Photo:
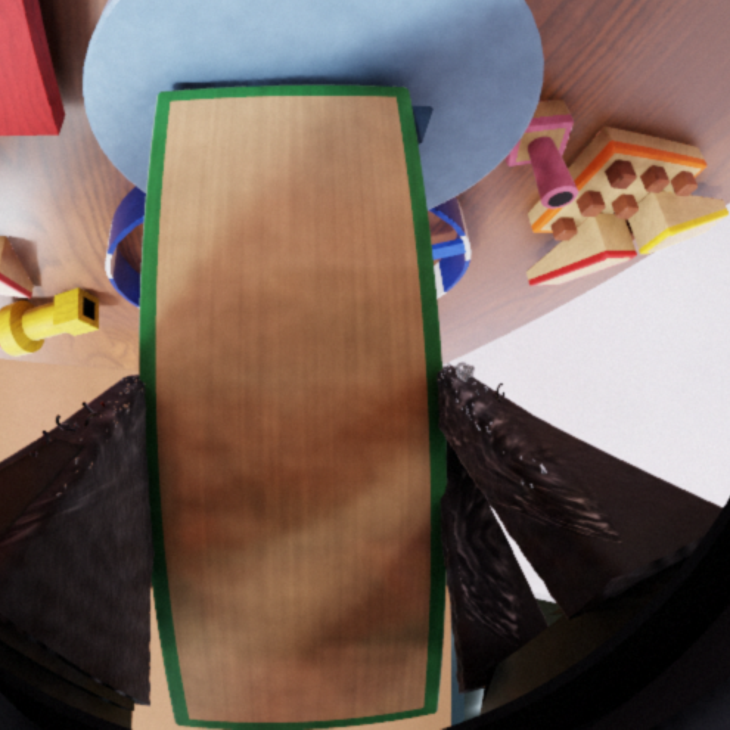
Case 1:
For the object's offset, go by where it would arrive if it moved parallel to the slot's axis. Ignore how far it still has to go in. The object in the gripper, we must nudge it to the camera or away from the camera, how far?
Away from the camera, 14.1 mm.
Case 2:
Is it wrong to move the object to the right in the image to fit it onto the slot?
No
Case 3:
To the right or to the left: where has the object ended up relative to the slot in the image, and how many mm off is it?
To the left, 9.0 mm
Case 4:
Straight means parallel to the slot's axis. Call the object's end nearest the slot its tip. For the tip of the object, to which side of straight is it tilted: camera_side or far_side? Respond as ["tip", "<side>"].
["tip", "camera_side"]
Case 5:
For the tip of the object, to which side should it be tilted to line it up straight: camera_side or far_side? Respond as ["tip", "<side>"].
["tip", "far_side"]
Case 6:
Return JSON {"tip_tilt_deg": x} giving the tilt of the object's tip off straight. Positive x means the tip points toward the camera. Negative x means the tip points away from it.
{"tip_tilt_deg": 11}
